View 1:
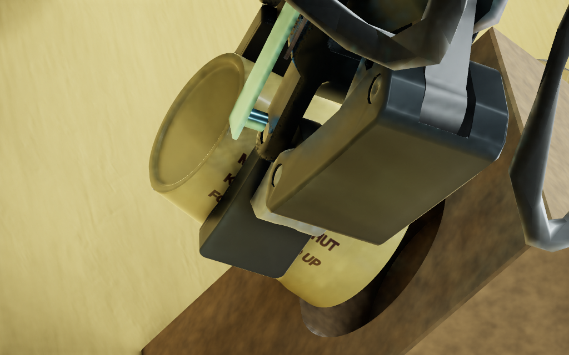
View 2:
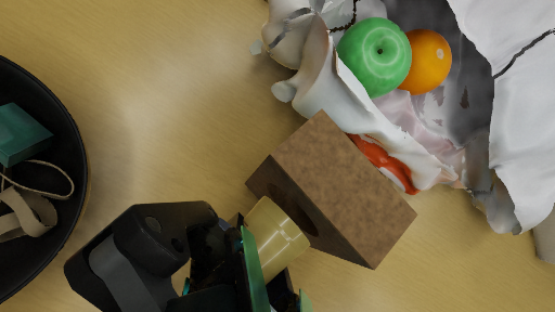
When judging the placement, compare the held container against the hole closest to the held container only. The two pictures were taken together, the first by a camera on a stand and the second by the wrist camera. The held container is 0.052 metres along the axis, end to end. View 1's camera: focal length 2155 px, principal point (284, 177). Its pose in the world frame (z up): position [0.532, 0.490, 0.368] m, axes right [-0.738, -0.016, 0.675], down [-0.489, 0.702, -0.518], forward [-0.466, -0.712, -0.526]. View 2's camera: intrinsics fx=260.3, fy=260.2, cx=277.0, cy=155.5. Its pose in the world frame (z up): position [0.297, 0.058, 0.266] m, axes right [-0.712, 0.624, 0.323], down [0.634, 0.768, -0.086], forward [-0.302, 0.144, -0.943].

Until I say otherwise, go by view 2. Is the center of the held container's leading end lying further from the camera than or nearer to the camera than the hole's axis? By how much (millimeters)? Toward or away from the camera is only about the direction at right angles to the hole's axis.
nearer, 3.8 mm

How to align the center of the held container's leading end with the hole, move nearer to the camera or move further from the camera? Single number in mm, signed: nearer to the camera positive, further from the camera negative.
-3.8

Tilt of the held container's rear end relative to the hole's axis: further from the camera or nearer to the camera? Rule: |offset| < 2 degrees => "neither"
further

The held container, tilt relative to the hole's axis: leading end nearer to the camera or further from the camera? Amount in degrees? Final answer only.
nearer, 3 degrees

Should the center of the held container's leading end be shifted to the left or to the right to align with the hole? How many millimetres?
left, 2.6 mm

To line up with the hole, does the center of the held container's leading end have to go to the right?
no

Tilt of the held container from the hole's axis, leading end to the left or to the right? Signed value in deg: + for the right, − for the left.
0
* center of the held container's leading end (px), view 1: (359, 222)
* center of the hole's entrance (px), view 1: (370, 243)
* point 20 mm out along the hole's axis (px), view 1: (311, 205)
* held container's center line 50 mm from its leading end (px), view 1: (198, 129)
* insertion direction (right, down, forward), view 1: [0.74, 0.49, 0.47]
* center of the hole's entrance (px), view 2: (291, 209)
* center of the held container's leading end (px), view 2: (286, 220)
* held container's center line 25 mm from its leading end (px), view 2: (259, 246)
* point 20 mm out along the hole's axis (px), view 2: (270, 230)
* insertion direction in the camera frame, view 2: [0.71, -0.63, 0.30]
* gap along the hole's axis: 8.0 mm
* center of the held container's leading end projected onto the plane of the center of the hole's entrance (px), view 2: (294, 211)
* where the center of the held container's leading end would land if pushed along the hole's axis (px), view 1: (383, 238)

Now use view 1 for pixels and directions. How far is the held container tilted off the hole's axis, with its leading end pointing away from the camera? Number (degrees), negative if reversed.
-1
